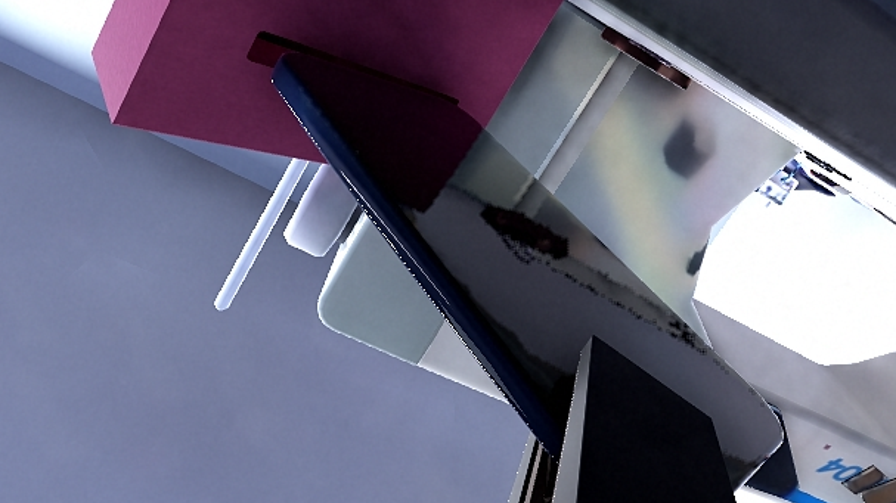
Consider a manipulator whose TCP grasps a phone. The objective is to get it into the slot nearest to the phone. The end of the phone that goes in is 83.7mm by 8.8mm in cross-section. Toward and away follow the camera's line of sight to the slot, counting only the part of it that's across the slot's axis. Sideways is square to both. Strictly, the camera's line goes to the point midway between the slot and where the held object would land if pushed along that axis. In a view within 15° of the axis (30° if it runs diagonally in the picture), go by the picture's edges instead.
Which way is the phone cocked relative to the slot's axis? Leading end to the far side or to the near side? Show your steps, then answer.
Leading end at (373, 86)
50 mm back along its center line: (450, 169)
If it were straight, that would be at (446, 165)
The difference has a component of 6.2 px to the far side
At about 2.2 px/mm, that's 6.2 / 2.2 = 2.8 mm
Its tail end leans asin(2.8 / 50) = 3° that way, so its leading end points to the near side
Final answer: near side
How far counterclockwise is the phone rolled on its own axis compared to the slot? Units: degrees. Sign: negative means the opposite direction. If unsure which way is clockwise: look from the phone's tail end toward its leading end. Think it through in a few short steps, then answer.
Across its leading end, its midline runs from (367, 96) to (379, 76)
Matched to the slot, that would run from (367, 96) to (379, 76)
So it's rolled about 0°
Final answer: 0
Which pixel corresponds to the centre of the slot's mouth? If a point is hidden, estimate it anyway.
(368, 82)
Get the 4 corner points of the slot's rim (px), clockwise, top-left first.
(259, 29), (460, 99), (447, 121), (244, 59)
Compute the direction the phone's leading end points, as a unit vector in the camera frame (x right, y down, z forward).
[-0.61, -0.53, 0.59]
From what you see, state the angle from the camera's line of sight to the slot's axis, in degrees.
38 deg
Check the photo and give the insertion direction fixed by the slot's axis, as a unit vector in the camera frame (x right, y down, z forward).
[-0.59, -0.50, 0.63]
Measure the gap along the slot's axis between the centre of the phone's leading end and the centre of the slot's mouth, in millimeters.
3.0 mm
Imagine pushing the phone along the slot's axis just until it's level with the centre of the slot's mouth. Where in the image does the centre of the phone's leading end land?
(369, 82)
